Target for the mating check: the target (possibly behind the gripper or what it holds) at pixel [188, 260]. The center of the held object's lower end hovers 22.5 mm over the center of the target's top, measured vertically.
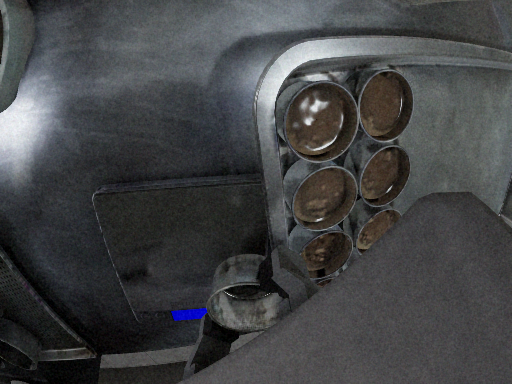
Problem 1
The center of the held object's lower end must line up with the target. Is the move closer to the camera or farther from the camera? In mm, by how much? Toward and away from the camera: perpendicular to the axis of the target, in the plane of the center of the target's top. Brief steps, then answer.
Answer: Leading end at [248, 277], target at [188, 260]
Gap along the axis ≈ 22.5 mm
Pushed straight on, it lands at [241, 252]
Its miss has a component of 0.7 px closer to the camera
Scale that way ≈ 1.19 px/mm
Offset = 0.7 / 1.19 = 0.6 mm
Final answer: Farther, 0.6 mm
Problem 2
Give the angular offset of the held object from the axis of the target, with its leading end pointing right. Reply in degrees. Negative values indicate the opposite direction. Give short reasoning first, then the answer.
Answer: Leading end at [248, 277]
20 mm back along its center line: [248, 305]
If it were straight, that would be at [256, 304]
The difference has a component of 7.5 px left
At about 1.95 px/mm, that's 7.5 / 1.95 = 3.8 mm
Its back end leans asin(3.8 / 20) = 11° that way, so its leading end points right
Final answer: 11
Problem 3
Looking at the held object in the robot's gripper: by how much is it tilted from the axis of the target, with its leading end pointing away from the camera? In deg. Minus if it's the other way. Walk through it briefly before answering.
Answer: Leading end at [248, 277]
20 mm back along its center line: [248, 305]
If it were straight, that would be at [256, 304]
The difference has a component of 0.1 px closer to the camera
At about 1.16 px/mm, that's 0.1 / 1.16 = 0.1 mm
Its back end leans asin(0.1 / 20) = 0° that way
Final answer: 0
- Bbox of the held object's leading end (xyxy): [214, 252, 282, 299]
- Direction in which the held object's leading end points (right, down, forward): [-0.03, -0.46, 0.89]
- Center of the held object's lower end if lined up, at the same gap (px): [189, 287]
